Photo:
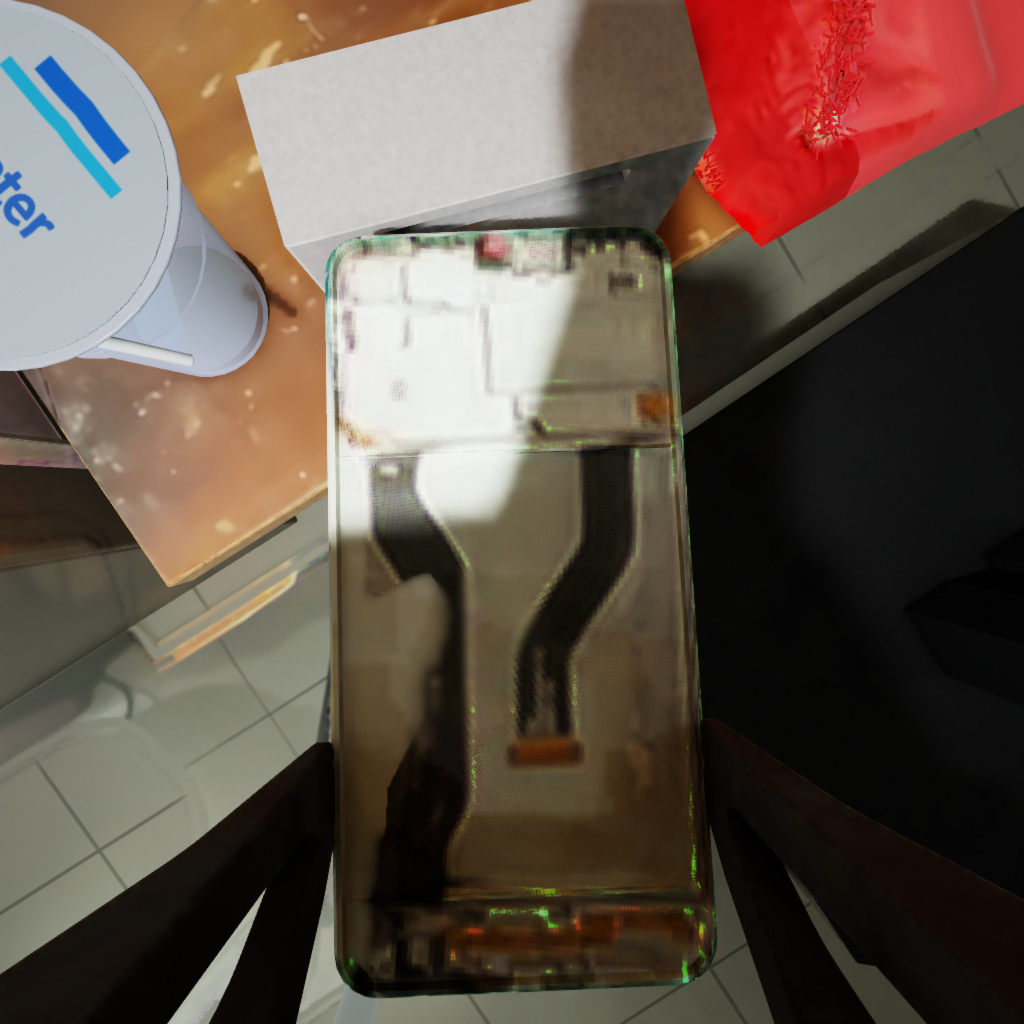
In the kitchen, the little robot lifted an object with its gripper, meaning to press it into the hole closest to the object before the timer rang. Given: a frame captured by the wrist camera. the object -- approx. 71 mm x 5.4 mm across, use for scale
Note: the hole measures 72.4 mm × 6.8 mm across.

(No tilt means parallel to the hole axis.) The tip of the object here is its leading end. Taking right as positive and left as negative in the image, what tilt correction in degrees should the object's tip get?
-12°
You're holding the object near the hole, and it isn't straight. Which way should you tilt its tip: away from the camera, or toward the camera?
toward
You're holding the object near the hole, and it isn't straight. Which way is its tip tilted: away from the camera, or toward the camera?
away
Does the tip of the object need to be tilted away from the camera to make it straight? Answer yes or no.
no
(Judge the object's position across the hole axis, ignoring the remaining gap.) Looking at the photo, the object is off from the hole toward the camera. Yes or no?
Yes
